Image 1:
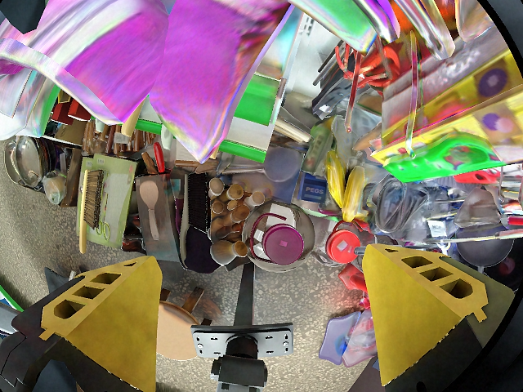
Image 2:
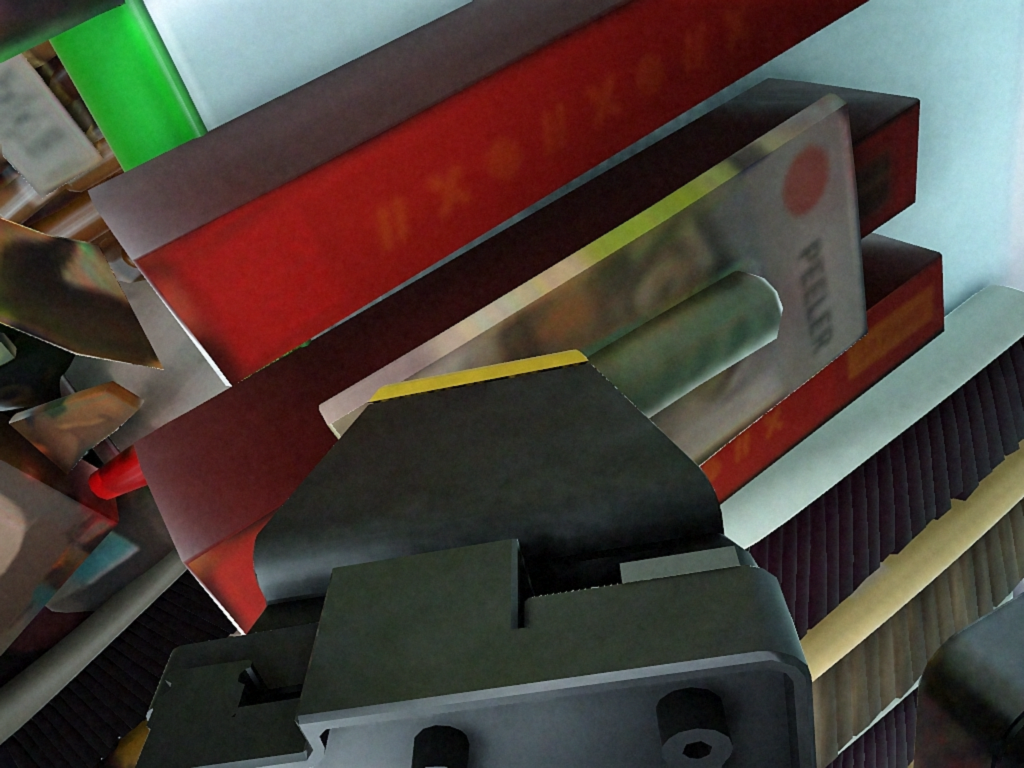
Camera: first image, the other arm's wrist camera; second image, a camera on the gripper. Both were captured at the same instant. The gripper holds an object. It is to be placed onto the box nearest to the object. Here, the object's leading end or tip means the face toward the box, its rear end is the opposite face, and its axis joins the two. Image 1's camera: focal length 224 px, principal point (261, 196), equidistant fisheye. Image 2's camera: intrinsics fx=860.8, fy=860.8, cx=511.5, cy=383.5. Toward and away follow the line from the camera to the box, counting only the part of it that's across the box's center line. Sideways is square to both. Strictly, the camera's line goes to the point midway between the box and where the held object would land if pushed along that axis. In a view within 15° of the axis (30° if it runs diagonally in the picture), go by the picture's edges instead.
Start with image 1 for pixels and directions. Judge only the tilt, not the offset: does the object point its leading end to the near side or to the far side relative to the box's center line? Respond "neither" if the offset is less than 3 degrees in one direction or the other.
neither

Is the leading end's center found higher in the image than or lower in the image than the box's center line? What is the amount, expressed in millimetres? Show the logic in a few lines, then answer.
Leading end at (69, 76), box at (69, 77)
Gap along the axis ≈ 3.1 mm
Pushed straight on, it lands at (70, 77)
Its miss has a component of 0.8 px toward the top of the picture
Scale that way ≈ 0.44 px/mm
Offset = 0.8 / 0.44 = 1.8 mm
Answer: higher, 1.8 mm

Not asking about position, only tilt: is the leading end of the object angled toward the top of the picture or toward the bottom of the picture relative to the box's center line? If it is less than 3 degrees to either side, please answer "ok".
ok

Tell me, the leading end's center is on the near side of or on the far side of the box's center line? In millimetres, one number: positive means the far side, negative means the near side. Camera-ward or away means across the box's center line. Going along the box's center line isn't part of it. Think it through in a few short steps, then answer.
Image 1: leading end at (69, 76), box at (69, 77)
Image 2: leading end at (640, 354), box at (625, 346)
Let g be the gap along the axis, d the offset away from image 1's camera, and s the offset downward in image 1
s ≈ -1.9 mm
In image 1 it looks 1.8 mm out along the axis: 0.83 g + 0.56 d = 1.8
In image 2 it looks 3.9 mm out along the axis: 0.72 g - 0.43 d - 0.55 s = 3.9
Solving: g = 3.1 mm, d = -1.4 mm
Answer: -1.4
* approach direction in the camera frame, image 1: [-0.02, -0.02, 1.00]
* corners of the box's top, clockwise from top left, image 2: (184, 564), (920, 96), (920, 199), (257, 658)
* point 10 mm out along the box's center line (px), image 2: (653, 361)
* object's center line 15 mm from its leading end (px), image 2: (684, 378)
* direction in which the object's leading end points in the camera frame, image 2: [-0.52, -0.38, 0.77]
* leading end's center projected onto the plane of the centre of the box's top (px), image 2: (631, 349)

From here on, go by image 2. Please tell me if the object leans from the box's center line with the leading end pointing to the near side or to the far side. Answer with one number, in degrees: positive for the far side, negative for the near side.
1

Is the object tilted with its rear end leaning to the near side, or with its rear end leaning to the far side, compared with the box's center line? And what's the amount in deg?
near side, 1 degree
